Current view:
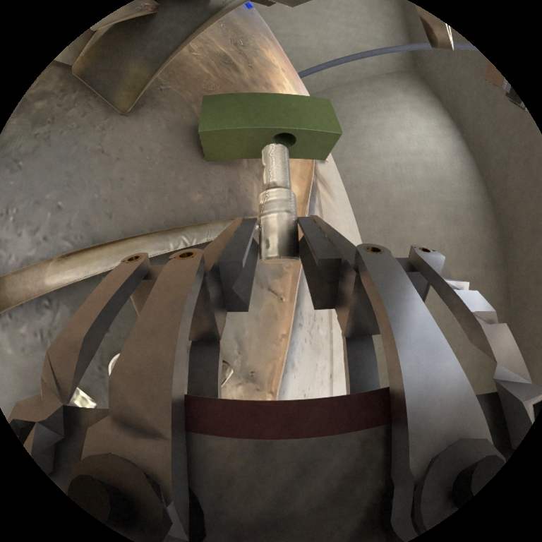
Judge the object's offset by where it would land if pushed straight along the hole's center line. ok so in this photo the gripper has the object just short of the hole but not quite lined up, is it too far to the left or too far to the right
too far to the left
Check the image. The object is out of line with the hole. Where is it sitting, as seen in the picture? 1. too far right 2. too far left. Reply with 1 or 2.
2
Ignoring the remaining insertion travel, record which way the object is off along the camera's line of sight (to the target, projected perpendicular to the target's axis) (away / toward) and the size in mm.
Toward, 10.5 mm
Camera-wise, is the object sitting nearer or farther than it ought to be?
nearer
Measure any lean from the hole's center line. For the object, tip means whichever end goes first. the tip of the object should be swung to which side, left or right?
left
